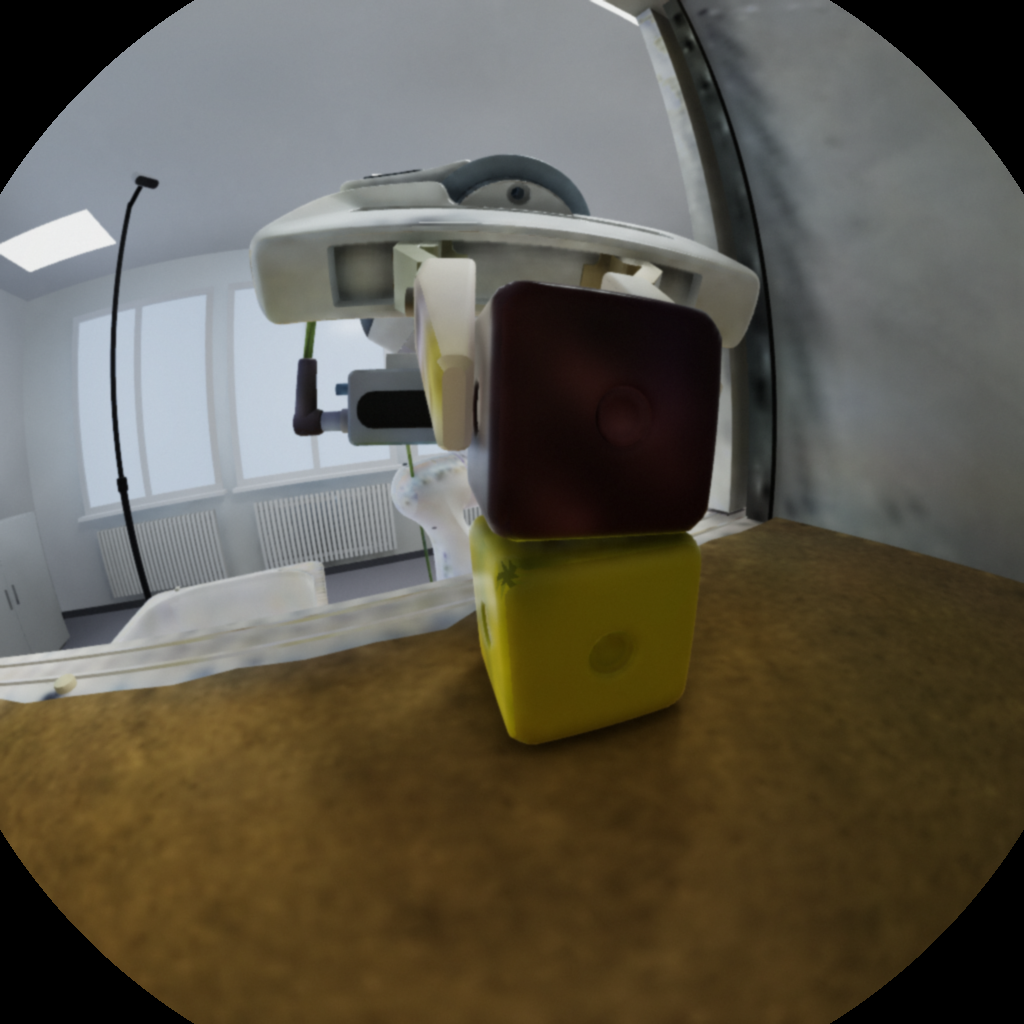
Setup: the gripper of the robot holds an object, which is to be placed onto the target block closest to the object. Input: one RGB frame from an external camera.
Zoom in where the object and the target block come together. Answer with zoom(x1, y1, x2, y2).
zoom(390, 260, 770, 640)
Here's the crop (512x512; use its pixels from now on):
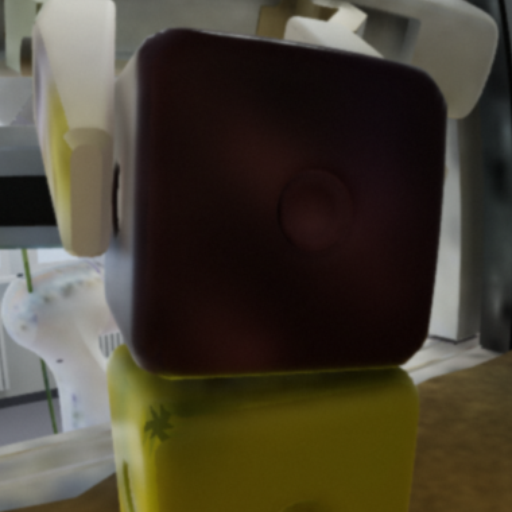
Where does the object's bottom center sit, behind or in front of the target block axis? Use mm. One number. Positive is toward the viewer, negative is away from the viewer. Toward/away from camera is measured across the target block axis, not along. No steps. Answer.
0
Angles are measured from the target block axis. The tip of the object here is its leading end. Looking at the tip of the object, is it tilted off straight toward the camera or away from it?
Away
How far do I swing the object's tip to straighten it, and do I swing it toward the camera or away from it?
2°, toward the camera
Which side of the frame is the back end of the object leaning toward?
Right
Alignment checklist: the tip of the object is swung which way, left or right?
left
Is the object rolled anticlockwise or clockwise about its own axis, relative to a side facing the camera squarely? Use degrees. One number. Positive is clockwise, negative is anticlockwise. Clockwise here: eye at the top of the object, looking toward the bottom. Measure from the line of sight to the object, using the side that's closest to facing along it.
-21
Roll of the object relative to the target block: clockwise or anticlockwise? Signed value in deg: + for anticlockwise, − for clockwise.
-2
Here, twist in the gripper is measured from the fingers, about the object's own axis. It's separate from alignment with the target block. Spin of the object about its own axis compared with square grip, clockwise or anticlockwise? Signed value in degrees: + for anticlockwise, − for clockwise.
5
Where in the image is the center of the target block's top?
[249, 352]
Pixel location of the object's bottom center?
[246, 336]
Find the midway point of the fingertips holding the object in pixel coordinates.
[264, 211]
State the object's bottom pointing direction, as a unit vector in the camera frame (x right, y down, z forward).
[-0.03, 0.96, 0.27]
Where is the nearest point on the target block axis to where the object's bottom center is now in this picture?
[249, 336]
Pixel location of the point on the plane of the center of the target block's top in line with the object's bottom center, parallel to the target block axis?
[247, 353]
